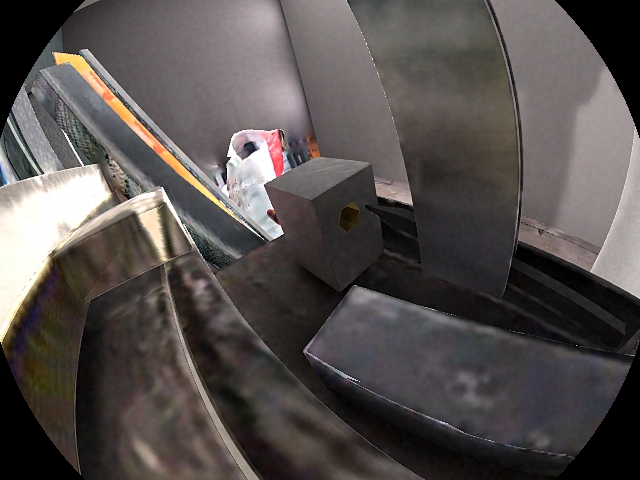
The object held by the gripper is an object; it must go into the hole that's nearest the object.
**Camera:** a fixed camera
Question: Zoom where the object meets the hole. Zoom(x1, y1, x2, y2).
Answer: zoom(290, 130, 420, 260)
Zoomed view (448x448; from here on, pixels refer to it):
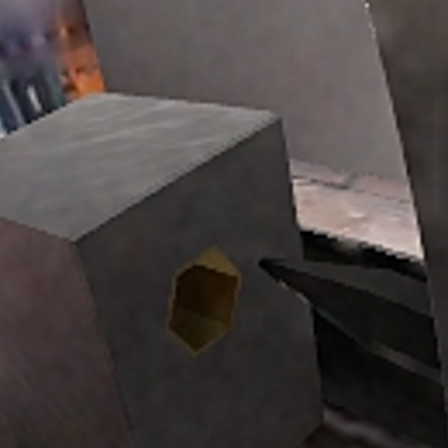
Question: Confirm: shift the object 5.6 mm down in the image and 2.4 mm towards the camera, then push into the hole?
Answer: Not yet. Tilt the object's tail end 4 degrees up in the image and 6 degrees towards the camera, pivoting on its leading end. Then make that move, and push it straight in.
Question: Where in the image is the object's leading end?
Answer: [260, 262]
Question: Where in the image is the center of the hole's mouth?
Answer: [204, 301]
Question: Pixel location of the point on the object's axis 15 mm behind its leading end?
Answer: [389, 314]
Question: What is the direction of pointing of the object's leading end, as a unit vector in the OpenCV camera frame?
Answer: [-0.67, -0.39, 0.63]
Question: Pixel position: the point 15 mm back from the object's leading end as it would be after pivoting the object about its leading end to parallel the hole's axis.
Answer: [386, 302]
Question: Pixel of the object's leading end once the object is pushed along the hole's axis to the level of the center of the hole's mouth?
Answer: [236, 254]
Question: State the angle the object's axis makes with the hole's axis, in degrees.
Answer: 7 degrees
